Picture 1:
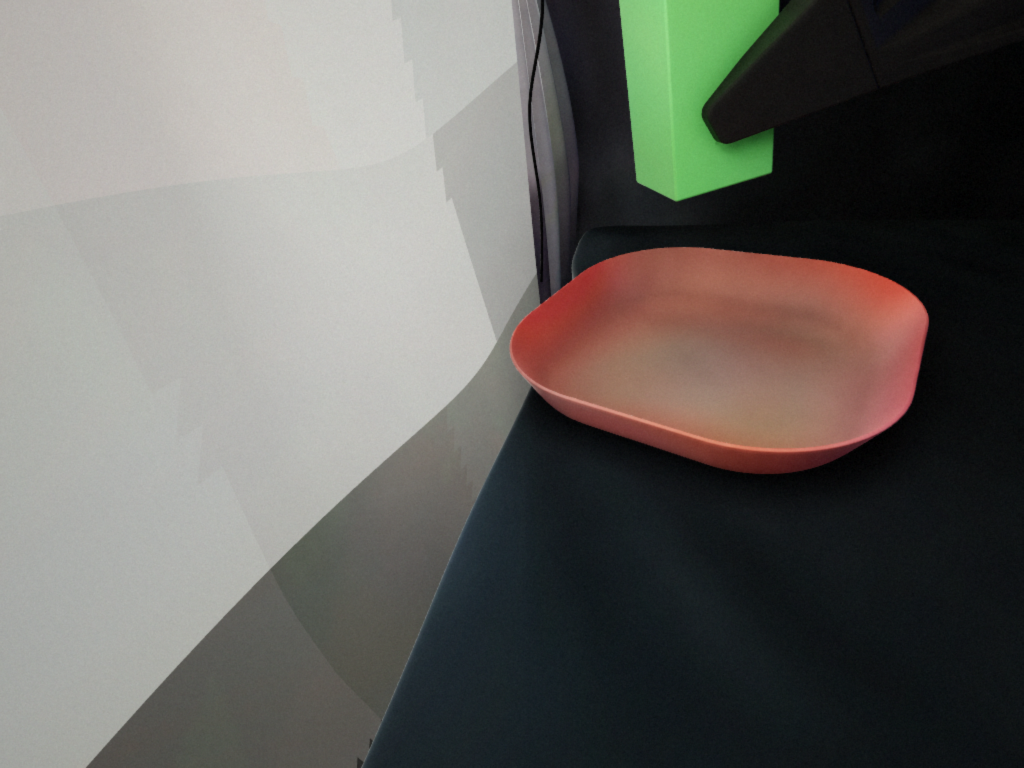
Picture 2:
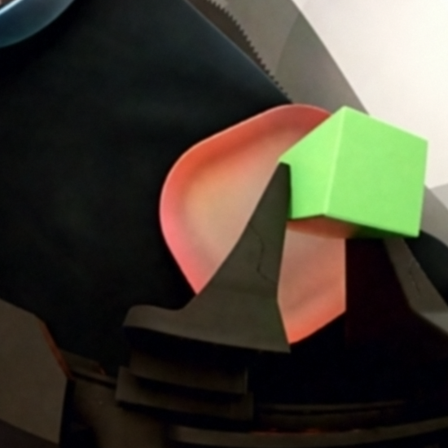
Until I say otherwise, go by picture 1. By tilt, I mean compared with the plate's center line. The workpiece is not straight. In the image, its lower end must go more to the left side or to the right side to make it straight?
left
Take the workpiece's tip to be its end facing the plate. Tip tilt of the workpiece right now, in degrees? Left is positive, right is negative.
-5°
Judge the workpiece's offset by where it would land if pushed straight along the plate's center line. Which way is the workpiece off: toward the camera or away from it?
Toward the camera, 16.3 mm.
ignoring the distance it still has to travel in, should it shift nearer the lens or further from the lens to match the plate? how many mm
further from the lens, 16.3 mm
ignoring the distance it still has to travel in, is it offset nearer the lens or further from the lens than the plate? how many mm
nearer the lens, 16.3 mm
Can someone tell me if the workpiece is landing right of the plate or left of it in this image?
It's landing left of it.
